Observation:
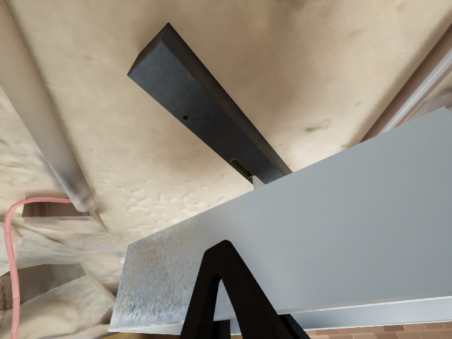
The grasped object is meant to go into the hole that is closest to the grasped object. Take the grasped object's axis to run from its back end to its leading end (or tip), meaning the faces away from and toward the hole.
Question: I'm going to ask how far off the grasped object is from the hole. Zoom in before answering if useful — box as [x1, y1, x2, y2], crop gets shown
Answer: [130, 90, 350, 310]
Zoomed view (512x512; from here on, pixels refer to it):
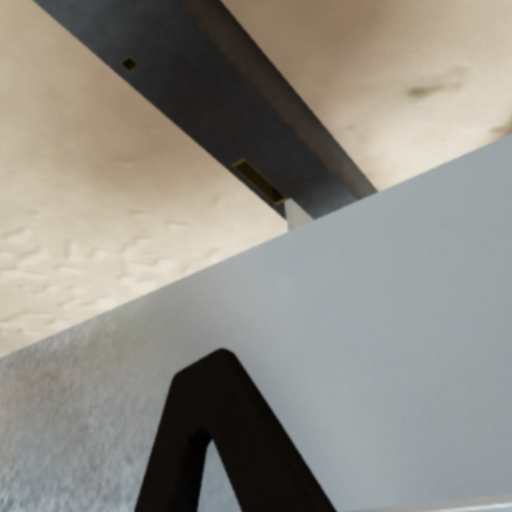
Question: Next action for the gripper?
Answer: Shift the grasped object 13.7 mm left and 6.9 mm closer to the camera. Then push it straight in.
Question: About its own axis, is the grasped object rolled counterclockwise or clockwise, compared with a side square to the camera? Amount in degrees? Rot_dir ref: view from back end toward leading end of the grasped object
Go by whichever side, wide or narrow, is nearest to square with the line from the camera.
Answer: Counterclockwise, 25°
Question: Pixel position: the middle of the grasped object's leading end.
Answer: (305, 216)
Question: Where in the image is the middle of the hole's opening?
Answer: (260, 182)
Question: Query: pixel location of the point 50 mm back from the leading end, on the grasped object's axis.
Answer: (329, 356)
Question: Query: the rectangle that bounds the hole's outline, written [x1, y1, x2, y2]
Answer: [234, 160, 285, 202]
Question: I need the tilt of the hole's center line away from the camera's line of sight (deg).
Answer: 49°
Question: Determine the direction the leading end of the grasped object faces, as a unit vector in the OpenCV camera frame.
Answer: [-0.03, -0.76, 0.65]
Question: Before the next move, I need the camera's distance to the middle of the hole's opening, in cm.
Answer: 17.6 cm
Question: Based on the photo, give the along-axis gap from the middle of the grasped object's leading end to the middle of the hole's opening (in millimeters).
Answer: 12.6 mm
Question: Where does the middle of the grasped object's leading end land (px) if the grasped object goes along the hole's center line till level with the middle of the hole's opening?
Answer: (300, 189)
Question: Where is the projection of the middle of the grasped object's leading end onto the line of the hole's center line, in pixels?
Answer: (264, 210)
